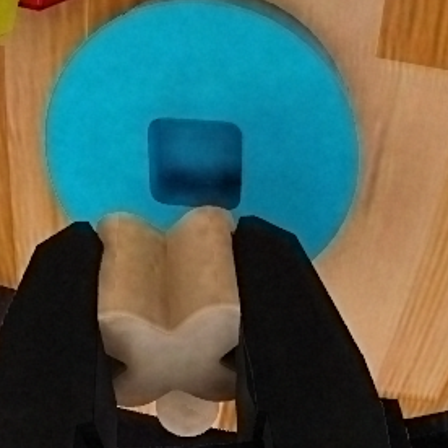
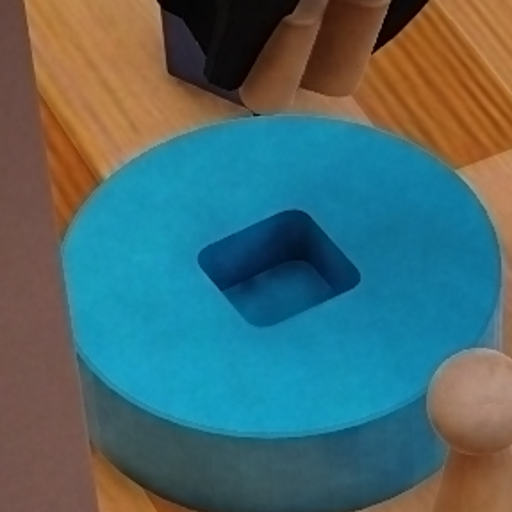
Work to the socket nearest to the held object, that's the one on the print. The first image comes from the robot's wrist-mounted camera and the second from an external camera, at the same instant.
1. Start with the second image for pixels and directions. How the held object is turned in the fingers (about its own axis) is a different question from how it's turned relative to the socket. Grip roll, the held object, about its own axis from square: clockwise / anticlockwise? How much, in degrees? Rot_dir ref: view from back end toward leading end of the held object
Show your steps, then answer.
Across its leading end, its midline runs from [240, 15] to [312, 106]
Square in the fingers, that would run from [240, 15] to [311, 106]
So it's rolled about 1° anticlockwise
Final answer: anticlockwise, 1°
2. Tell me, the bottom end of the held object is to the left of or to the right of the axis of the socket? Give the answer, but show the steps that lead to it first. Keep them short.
Leading end at [275, 60], socket at [278, 267]
Gap along the axis ≈ 52.6 mm
Pushed straight in, it lands at [287, 249]
Its miss has a component of 10.5 px to the right
Scale that way ≈ 4.89 px/mm
Offset = 10.5 / 4.89 = 2.1 mm
Final answer: right
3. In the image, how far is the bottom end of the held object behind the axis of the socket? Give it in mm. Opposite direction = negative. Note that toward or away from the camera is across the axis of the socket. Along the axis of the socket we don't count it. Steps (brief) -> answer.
The second image: leading end at [275, 60], socket at [278, 267]
The first image: leading end at [167, 261], socket at [194, 165]
Let g be the gap along the axis, d the offset away from the second image's camera, and s the offset to the right in the second image
s ≈ 2.2 mm
In the second image it looks 40.0 mm out along the axis: 0.69 g + 0.72 d = 40.0
In the first image it looks 19.3 mm out along the axis: 0.44 g - 0.89 d + 0.11 s = 19.3
Solving: g = 53.0 mm, d = 4.8 mm
Final answer: +4.8
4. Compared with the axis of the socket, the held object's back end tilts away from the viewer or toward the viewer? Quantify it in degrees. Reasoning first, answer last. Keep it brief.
Leading end at [275, 60]
10 mm back along its center line: [288, 23]
If it were straight, that would be at [273, 22]
The difference has a component of 0.5 px toward the viewer
At about 3.52 px/mm, that's 0.5 / 3.52 = 0.1 mm
Its back end leans asin(0.1 / 10) = 1° that way, so its leading end points away from the viewer
Final answer: toward, 1°
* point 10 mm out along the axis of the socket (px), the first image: [187, 180]
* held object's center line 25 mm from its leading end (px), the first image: [172, 364]
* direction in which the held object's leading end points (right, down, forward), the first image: [-0.01, -0.54, 0.84]
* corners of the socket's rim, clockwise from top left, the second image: [189, 254], [298, 203], [368, 281], [257, 334]
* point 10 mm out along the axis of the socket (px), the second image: [276, 233]
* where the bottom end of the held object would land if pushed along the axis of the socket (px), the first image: [209, 155]
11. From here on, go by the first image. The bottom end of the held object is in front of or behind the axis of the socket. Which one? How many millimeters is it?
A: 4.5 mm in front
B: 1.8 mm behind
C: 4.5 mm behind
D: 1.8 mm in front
A
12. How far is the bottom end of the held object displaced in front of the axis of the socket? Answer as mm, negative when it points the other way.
+4.5
